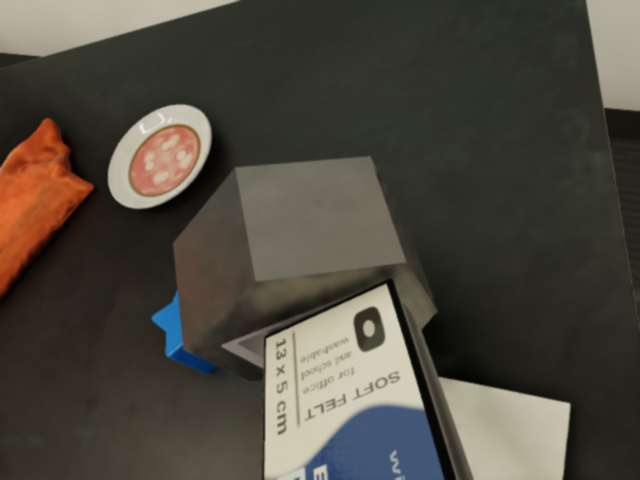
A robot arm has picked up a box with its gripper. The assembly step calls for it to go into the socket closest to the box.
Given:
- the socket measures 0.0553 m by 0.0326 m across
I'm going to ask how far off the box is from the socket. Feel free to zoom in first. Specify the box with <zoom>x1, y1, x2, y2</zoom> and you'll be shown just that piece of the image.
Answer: <zoom>170, 150, 500, 480</zoom>
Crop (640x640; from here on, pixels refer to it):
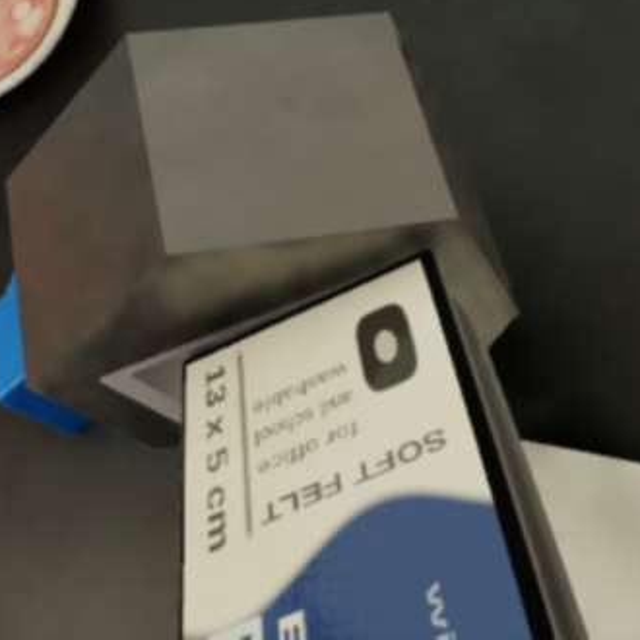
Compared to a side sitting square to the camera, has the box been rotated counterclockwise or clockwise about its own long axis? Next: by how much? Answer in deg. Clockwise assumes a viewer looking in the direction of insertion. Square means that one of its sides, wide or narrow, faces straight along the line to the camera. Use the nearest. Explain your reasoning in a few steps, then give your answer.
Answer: Across its leading end, its midline runs from (216, 407) to (460, 299)
Square to the camera, that would run from (202, 377) to (470, 332)
So it's rolled about 18° counterclockwise
Final answer: counterclockwise, 18 degrees
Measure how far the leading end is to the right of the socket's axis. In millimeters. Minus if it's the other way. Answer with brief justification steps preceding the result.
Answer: Leading end at (336, 354), socket at (286, 351)
Gap along the axis ≈ 8.6 mm
Pushed straight in, it lands at (325, 314)
Its miss has a component of 47.2 px right
Scale that way ≈ 5.04 px/mm
Offset = 47.2 / 5.04 = 9.4 mm
Final answer: 9.4
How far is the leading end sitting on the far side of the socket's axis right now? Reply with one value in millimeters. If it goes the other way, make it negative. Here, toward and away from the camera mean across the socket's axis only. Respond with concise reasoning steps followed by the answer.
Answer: Leading end at (336, 354), socket at (286, 351)
Gap along the axis ≈ 8.6 mm
Pushed straight in, it lands at (325, 314)
Its miss has a component of 26.0 px to the near side
Scale that way ≈ 2.04 px/mm
Offset = 26.0 / 2.04 = 12.7 mm
Final answer: -12.7
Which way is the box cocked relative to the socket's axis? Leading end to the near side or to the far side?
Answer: far side
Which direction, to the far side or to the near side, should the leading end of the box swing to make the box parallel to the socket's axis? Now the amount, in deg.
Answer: near side, 28 degrees
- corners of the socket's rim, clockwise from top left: (128, 374), (386, 274), (434, 329), (201, 415)
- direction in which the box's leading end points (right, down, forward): [-0.08, -0.51, 0.86]
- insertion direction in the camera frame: [-0.21, -0.82, 0.53]
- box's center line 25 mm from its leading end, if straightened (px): (369, 482)
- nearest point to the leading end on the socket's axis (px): (295, 390)
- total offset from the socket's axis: 15.8 mm
